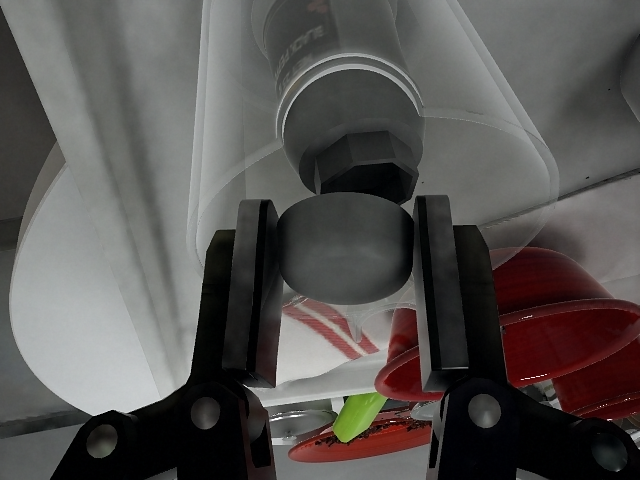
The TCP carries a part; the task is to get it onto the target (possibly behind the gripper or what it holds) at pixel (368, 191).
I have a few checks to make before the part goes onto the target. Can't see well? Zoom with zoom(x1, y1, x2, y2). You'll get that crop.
zoom(190, 140, 500, 450)
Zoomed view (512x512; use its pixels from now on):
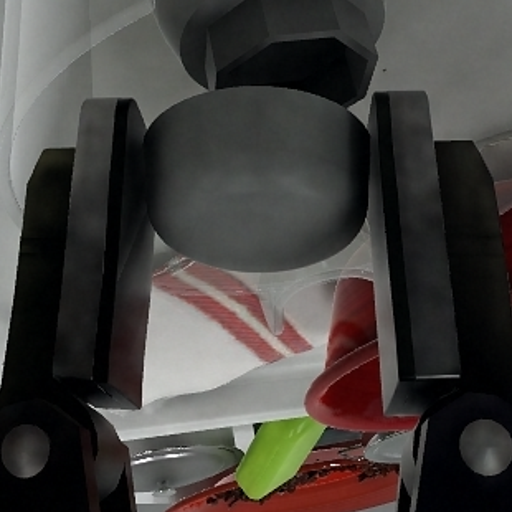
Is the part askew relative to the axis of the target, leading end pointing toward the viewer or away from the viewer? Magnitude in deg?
away, 2 degrees
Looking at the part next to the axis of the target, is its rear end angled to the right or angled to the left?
left
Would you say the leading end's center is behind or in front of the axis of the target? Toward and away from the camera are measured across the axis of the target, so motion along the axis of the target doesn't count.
in front
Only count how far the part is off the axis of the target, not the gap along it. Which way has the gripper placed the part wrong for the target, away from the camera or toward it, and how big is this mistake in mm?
Toward the camera, 2.6 mm.
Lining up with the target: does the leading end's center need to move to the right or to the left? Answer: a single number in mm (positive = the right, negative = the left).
7.3
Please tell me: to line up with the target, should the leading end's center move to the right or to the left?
right
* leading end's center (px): (256, 154)
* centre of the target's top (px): (294, 85)
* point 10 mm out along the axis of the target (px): (308, 143)
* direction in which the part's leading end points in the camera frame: [0.03, -0.85, 0.52]
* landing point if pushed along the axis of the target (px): (242, 87)
